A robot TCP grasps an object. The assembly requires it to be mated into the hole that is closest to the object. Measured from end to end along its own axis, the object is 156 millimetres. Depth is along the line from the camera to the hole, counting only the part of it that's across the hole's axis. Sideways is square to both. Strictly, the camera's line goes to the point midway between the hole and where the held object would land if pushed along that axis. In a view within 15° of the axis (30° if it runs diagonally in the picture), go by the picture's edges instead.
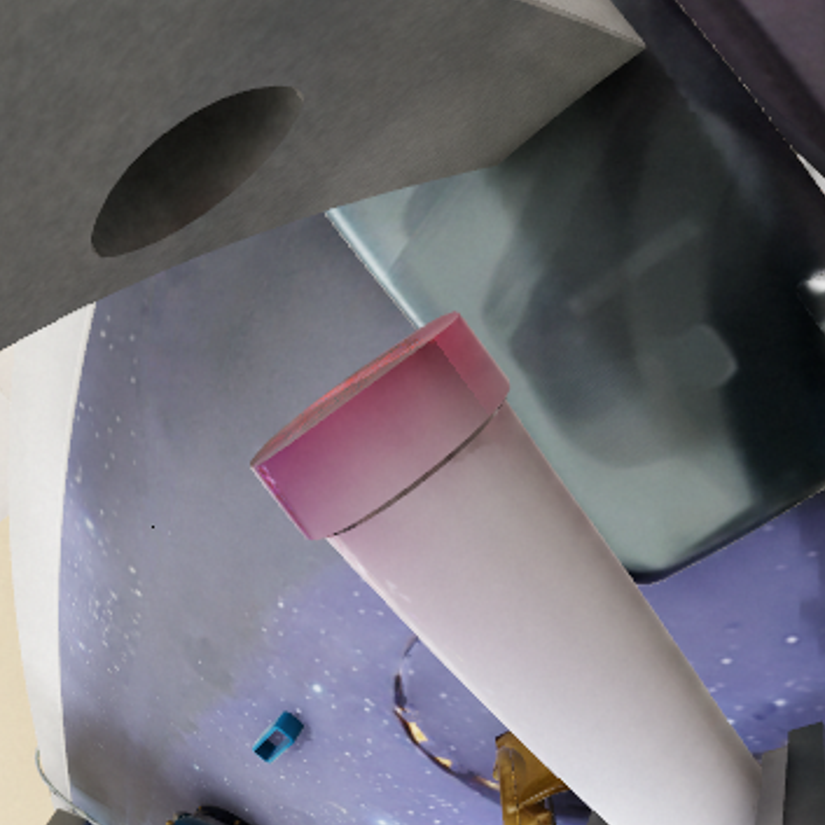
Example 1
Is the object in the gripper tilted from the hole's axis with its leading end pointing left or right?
Right
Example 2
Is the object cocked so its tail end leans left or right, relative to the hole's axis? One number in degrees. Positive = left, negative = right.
4.3
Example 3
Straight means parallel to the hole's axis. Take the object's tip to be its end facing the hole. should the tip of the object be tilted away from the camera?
yes
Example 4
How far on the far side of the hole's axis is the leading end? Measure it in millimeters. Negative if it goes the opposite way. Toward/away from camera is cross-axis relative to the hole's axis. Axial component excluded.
-2.7
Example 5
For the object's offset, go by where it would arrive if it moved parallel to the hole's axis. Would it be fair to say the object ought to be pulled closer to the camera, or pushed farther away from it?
pushed
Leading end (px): (349, 378)
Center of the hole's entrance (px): (198, 170)
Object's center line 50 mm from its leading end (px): (700, 814)
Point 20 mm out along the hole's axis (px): (354, 378)
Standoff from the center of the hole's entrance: 20.0 mm
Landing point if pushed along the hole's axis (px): (185, 159)
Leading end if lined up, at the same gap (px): (354, 378)
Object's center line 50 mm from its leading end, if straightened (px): (762, 821)
